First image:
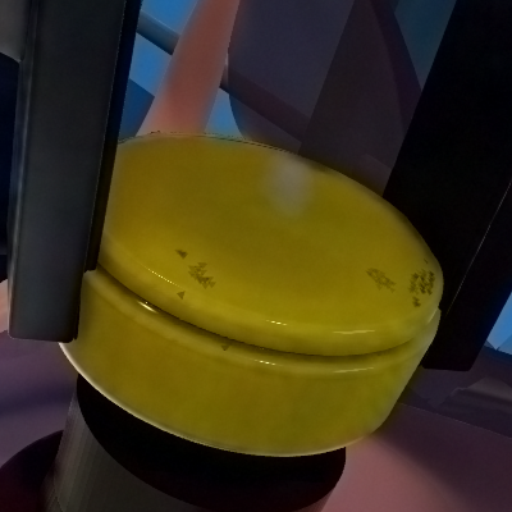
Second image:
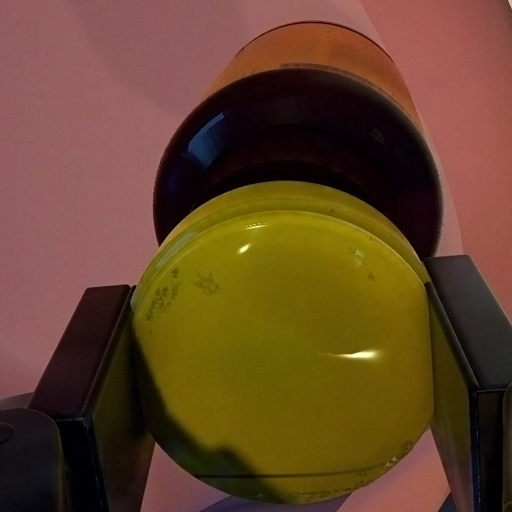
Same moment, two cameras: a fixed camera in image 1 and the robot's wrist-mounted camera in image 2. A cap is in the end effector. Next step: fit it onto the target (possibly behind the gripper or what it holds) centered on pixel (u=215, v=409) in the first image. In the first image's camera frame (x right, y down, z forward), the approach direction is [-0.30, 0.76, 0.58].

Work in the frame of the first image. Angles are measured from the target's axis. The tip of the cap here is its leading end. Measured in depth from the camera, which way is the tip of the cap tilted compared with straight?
Away from the camera
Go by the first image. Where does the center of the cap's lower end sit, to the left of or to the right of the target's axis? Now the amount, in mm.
1.9 mm left
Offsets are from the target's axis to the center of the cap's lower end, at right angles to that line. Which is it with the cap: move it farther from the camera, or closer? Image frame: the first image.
Move it closer to the camera, 4.8 mm.
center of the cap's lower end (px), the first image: (229, 329)
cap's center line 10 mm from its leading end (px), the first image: (253, 254)
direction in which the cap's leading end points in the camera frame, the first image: [-0.25, 0.76, 0.60]
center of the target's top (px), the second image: (286, 269)
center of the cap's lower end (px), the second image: (285, 323)
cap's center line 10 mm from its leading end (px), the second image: (284, 354)
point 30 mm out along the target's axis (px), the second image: (271, 362)
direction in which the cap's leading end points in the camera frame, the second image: [0.06, -0.33, 0.94]
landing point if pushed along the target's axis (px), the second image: (288, 302)
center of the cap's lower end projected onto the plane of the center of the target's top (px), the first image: (209, 381)
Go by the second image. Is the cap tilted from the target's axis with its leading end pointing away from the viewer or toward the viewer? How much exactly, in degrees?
1° away
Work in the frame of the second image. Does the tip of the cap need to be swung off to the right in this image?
Yes.
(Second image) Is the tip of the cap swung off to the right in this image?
No.
